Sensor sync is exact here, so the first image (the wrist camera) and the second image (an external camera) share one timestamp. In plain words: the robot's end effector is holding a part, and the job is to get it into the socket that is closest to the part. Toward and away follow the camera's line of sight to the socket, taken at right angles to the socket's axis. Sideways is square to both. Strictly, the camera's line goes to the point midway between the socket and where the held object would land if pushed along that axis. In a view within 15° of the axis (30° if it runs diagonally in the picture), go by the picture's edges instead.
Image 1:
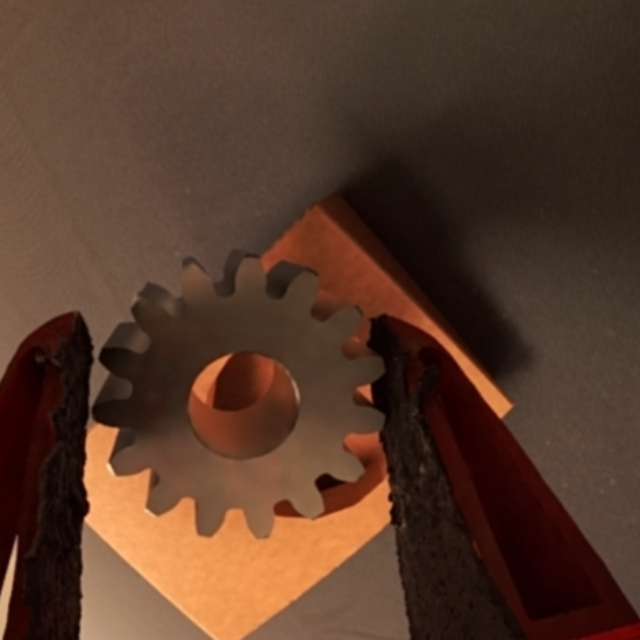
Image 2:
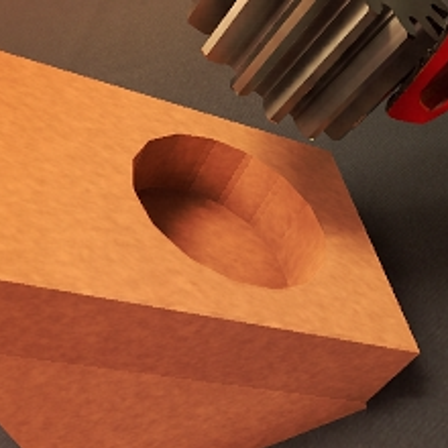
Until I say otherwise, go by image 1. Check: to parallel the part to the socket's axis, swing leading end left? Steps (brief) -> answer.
Leading end at [230, 369]
20 mm back along its center line: [240, 397]
If it were straight, that would be at [215, 396]
The difference has a component of 24.6 px right
At about 6.78 px/mm, that's 24.6 / 6.78 = 3.6 mm
Its rear end leans asin(3.6 / 20) = 10° that way, so its leading end points left
=> no

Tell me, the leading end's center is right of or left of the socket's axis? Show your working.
Leading end at [230, 369], socket at [303, 426]
Gap along the axis ≈ 21.7 mm
Pushed straight in, it lands at [242, 348]
Its miss has a component of 63.0 px left
Scale that way ≈ 4.76 px/mm
Offset = 63.0 / 4.76 = 13.2 mm
=> left

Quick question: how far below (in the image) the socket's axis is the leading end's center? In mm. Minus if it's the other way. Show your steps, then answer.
Leading end at [230, 369], socket at [303, 426]
Gap along the axis ≈ 21.7 mm
Pushed straight in, it lands at [242, 348]
Its miss has a component of 76.5 px up in the image
Scale that way ≈ 4.62 px/mm
Offset = 76.5 / 4.62 = 16.6 mm
=> -16.6
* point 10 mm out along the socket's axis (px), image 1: [303, 440]
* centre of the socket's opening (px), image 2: [232, 206]
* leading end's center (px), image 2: [274, 57]
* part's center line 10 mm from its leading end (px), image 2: [307, 18]
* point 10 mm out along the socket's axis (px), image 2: [257, 167]
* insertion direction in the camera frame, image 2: [-0.40, 0.61, 0.68]
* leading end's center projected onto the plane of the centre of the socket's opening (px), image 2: [224, 144]

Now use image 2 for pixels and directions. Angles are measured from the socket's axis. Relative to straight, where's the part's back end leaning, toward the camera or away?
It's leaning toward the camera.

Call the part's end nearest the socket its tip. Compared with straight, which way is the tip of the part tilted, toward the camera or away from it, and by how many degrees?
Away from the camera, 3°

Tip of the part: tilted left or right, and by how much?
Left by 10°
